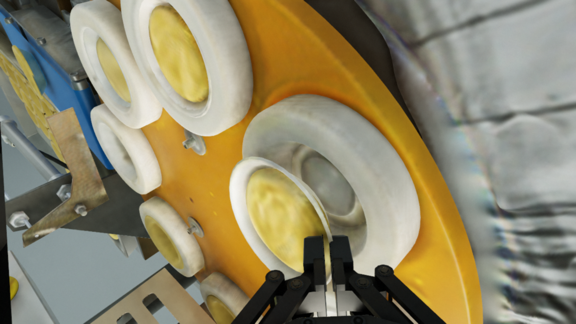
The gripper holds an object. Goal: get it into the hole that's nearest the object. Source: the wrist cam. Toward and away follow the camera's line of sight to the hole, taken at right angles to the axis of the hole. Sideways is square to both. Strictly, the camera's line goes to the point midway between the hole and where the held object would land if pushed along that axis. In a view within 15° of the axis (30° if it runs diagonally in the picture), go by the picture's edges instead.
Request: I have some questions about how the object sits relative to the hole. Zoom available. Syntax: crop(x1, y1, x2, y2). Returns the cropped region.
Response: crop(170, 64, 430, 324)
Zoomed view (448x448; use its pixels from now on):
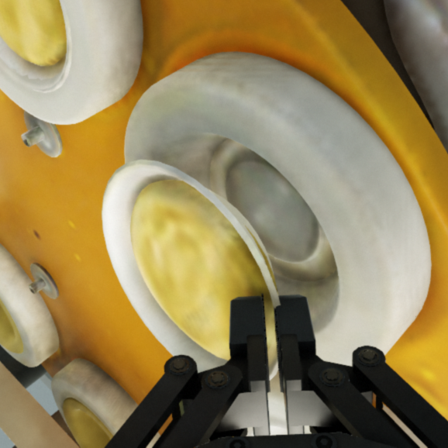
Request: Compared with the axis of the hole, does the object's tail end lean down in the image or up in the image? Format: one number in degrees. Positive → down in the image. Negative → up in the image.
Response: -3
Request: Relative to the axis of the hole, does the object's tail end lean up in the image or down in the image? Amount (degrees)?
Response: 3° up
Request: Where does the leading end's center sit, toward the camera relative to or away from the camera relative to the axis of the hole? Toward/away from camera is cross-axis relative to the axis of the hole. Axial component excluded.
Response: Away
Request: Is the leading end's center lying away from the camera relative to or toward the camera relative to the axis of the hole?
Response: Away
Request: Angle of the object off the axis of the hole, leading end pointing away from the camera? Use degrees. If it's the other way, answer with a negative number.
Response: 4
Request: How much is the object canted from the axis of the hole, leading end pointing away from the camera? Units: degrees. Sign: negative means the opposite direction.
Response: 4
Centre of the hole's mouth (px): (239, 239)
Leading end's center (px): (216, 255)
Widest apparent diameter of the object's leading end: 162 px
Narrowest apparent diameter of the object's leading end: 90 px
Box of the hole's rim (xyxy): [159, 134, 338, 337]
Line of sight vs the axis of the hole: 57°
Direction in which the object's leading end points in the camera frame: [0.70, -0.39, 0.60]
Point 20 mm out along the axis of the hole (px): (193, 276)
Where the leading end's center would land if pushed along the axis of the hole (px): (225, 248)
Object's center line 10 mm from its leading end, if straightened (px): (193, 273)
